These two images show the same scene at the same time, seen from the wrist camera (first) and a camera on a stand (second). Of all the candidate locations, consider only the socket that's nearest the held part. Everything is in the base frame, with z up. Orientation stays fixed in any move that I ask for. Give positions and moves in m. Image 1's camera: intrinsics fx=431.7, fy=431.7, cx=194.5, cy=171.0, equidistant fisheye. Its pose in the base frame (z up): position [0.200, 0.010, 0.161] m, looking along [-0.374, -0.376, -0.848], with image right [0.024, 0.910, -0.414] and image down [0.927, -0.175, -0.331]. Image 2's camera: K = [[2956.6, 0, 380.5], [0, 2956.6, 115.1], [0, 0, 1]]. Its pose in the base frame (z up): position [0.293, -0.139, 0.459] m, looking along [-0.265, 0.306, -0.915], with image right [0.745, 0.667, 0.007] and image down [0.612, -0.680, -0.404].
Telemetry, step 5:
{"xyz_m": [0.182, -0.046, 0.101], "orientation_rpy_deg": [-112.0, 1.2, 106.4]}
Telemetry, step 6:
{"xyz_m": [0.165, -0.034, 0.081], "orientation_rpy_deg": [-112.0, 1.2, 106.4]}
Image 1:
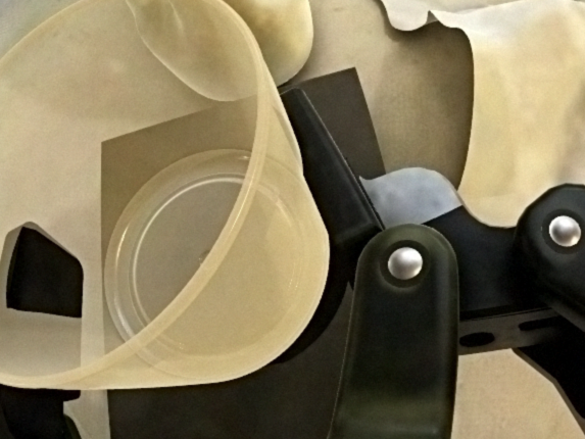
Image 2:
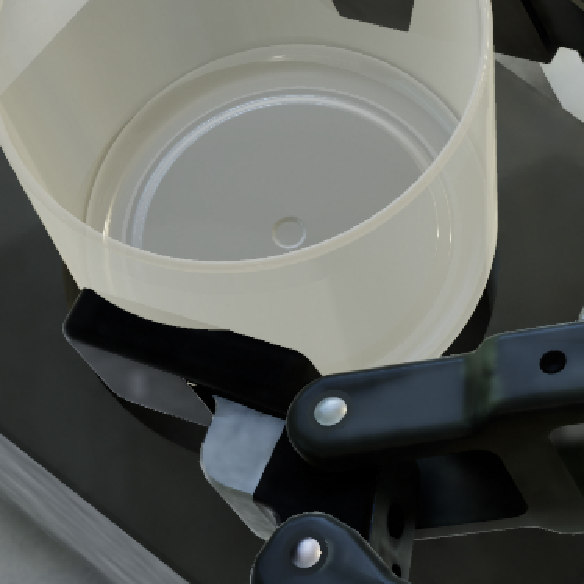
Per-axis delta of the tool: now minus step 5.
[-0.017, 0.012, -0.020]
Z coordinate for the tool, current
0.081
